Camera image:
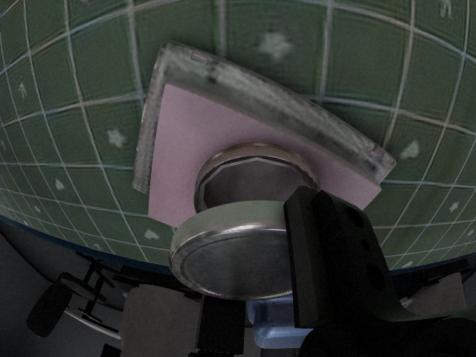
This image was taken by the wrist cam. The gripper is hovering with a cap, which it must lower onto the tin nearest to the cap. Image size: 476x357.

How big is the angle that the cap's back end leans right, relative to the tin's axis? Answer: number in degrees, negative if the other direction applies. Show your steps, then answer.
Leading end at (254, 256)
10 mm back along its center line: (255, 278)
If it were straight, that would be at (253, 278)
The difference has a component of 2.2 px right
At about 2.63 px/mm, that's 2.2 / 2.63 = 0.8 mm
Its back end leans asin(0.8 / 10) = 5° that way, so its leading end points left
=> 5
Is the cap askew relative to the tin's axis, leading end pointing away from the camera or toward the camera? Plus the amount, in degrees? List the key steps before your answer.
Leading end at (254, 256)
10 mm back along its center line: (255, 278)
If it were straight, that would be at (253, 278)
The difference has a component of 0.5 px away from the camera
At about 1.12 px/mm, that's 0.5 / 1.12 = 0.4 mm
Its back end leans asin(0.4 / 10) = 2° that way, so its leading end points toward the camera
=> Toward, 2°
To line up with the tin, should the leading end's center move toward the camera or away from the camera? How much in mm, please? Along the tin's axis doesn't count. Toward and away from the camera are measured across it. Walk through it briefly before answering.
Leading end at (254, 256), tin at (257, 210)
Gap along the axis ≈ 27.1 mm
Pushed straight on, it lands at (256, 209)
Its miss has a component of 0.8 px toward the camera
Scale that way ≈ 1.42 px/mm
Offset = 0.8 / 1.42 = 0.6 mm
=> Away, 0.6 mm
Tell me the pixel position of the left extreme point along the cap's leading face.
(174, 255)
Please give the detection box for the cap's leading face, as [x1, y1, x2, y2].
[171, 199, 335, 286]
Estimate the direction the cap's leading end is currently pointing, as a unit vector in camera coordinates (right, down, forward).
[0.01, -0.64, 0.77]
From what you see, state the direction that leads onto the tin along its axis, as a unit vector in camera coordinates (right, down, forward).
[0.09, -0.61, 0.79]
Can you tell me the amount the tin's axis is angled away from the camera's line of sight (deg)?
46°
